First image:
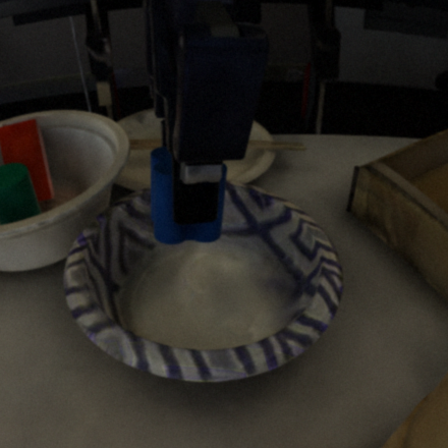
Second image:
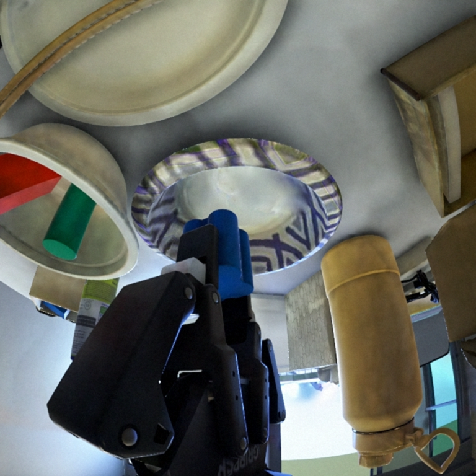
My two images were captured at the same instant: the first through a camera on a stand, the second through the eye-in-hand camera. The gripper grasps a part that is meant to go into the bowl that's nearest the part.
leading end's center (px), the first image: [185, 225]
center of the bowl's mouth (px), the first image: [203, 251]
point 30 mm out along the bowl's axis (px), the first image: [203, 206]
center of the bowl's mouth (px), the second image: [237, 237]
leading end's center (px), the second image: [216, 233]
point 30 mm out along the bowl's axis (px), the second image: [237, 276]
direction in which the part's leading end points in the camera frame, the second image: [-0.05, -0.75, 0.66]
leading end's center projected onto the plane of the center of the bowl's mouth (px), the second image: [216, 226]
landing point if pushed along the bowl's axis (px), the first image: [185, 232]

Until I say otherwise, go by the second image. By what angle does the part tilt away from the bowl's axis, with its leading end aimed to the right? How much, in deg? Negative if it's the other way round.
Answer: -1

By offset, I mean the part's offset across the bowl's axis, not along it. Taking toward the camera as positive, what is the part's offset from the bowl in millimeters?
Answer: 12 mm

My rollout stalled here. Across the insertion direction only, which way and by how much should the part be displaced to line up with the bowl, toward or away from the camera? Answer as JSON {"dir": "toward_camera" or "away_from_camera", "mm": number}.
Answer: {"dir": "away_from_camera", "mm": 12}

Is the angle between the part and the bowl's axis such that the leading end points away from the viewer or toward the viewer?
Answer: away

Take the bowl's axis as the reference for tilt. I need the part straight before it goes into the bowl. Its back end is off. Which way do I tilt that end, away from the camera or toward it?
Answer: Away from the camera.

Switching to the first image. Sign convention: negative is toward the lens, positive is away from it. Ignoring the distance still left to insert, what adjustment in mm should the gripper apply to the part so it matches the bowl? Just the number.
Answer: -16
